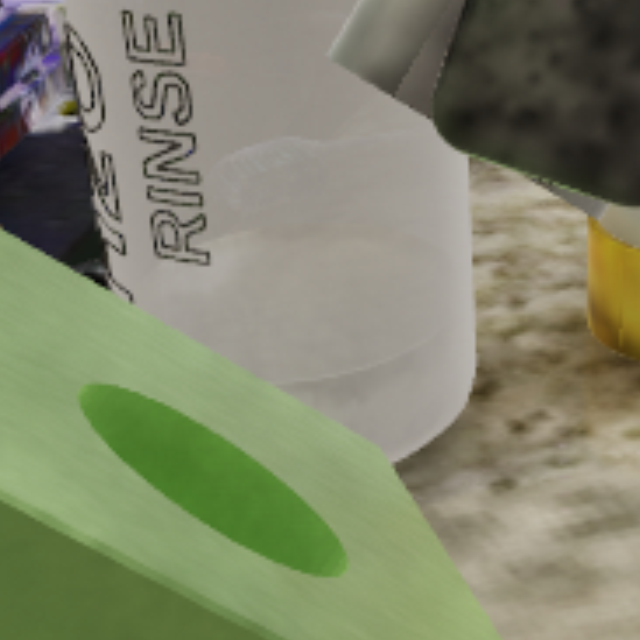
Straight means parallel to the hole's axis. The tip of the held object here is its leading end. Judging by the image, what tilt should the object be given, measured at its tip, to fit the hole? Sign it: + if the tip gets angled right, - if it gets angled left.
-2.8°
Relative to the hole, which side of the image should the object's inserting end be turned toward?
Left
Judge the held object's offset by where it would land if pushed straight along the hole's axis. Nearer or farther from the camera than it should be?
farther
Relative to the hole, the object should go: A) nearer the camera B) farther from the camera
A
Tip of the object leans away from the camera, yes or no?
No
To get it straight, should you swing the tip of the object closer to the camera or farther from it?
farther
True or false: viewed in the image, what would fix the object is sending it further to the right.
False
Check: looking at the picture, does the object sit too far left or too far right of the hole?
Too far right
